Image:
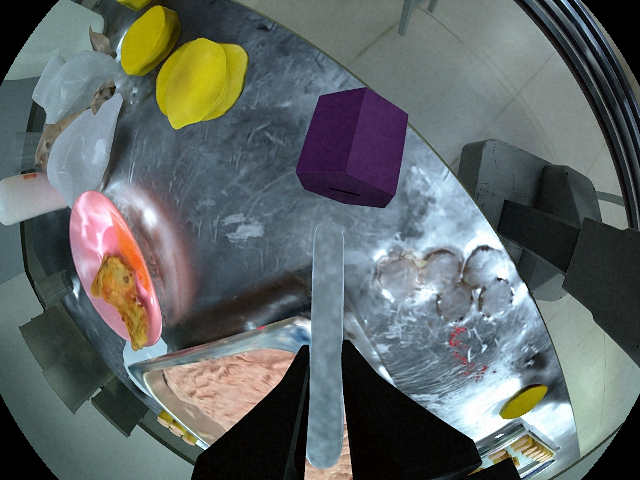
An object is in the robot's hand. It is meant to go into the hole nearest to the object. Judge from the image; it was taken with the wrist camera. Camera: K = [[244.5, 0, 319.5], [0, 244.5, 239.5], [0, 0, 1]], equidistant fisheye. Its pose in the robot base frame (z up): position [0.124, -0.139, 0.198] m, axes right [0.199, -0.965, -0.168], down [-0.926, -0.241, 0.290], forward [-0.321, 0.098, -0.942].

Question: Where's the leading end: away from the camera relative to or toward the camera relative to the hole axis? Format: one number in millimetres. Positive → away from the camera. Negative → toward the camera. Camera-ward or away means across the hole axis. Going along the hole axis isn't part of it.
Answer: 2.6

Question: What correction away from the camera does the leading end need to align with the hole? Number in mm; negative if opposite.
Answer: -2.6

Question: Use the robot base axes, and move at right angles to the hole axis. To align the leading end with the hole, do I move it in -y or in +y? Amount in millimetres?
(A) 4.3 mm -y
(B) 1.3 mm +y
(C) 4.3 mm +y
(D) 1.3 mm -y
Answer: A

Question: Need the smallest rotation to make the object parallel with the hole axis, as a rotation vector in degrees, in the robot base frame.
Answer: [-5, -14, -13]

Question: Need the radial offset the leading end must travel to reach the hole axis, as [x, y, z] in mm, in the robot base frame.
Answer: [0.9, -4.3, 2.1]

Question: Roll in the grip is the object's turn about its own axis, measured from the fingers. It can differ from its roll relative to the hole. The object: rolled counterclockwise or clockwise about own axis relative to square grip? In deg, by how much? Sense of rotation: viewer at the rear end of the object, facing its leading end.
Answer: Counterclockwise, 2 degrees

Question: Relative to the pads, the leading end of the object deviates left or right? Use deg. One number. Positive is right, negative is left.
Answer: 2

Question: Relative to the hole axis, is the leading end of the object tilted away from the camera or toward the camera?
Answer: Away

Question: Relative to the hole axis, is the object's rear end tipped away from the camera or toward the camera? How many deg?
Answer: Toward, 15 degrees

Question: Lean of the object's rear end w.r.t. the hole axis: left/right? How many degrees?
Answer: Right, 13 degrees

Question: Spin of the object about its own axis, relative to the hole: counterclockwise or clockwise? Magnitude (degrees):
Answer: Clockwise, 1 degree
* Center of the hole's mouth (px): (344, 191)
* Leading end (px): (328, 221)
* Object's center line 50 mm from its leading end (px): (327, 317)
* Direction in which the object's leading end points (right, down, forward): [0.03, -0.95, 0.31]
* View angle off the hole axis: 74 degrees
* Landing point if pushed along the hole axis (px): (336, 191)
